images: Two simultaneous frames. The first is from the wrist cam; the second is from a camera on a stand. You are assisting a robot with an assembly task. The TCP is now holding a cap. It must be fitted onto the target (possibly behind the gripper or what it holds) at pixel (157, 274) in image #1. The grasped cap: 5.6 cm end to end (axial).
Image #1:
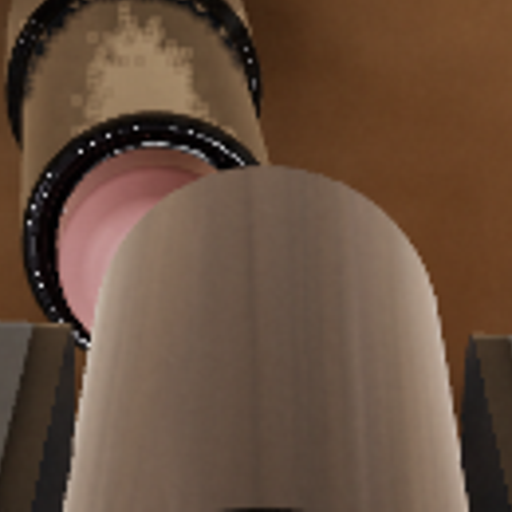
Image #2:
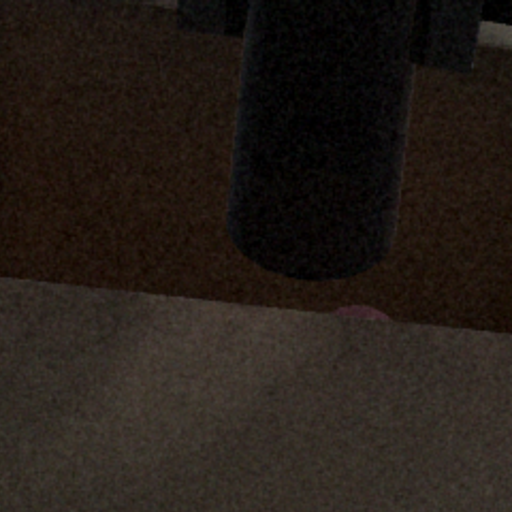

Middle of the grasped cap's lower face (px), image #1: (266, 335)
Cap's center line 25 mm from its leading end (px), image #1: (266, 483)
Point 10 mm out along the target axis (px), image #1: (162, 322)
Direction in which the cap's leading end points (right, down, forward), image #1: [0.03, -0.08, 1.00]
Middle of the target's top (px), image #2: (357, 328)
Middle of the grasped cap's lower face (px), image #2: (310, 223)
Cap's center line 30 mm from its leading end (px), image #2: (334, 9)
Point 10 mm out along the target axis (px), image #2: (359, 260)
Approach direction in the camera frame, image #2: [-0.06, 0.71, 0.70]
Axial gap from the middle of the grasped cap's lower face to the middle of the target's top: 15 mm
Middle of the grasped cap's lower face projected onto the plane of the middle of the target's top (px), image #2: (307, 327)
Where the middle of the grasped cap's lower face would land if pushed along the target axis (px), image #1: (250, 261)
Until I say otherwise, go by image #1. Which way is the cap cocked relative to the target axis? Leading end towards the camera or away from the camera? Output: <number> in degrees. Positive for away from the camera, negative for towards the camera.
1
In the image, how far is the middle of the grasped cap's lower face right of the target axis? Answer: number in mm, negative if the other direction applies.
5
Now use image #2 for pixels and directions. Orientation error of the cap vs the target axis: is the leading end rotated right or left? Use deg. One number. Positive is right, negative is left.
-3
